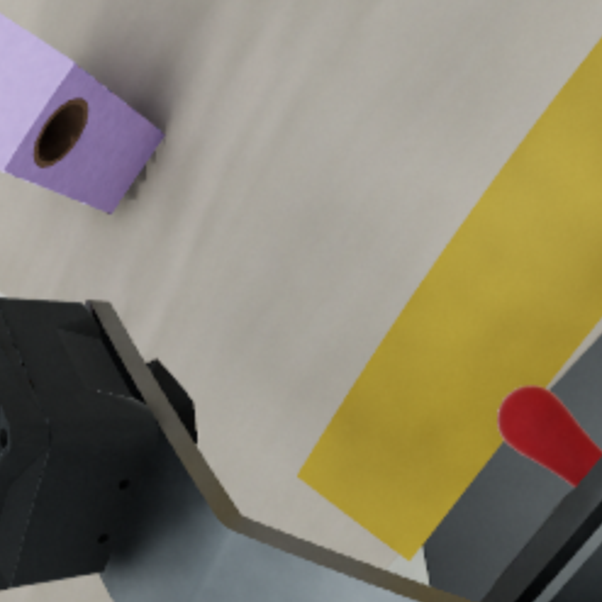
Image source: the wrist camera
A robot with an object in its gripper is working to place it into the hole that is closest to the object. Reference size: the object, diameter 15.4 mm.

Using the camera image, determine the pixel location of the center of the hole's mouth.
[61, 133]

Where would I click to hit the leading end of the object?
[506, 397]

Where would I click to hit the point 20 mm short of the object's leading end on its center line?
[572, 454]

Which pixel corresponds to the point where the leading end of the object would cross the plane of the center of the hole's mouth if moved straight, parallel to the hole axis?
[81, 102]

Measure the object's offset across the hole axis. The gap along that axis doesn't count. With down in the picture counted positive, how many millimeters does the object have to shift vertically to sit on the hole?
9 mm

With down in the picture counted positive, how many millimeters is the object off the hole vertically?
-9 mm

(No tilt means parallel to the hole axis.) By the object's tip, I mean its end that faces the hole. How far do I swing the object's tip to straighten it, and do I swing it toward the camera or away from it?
18°, toward the camera

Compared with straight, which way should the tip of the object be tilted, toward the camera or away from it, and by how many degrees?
Toward the camera, 18°

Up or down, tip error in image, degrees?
Up 6°
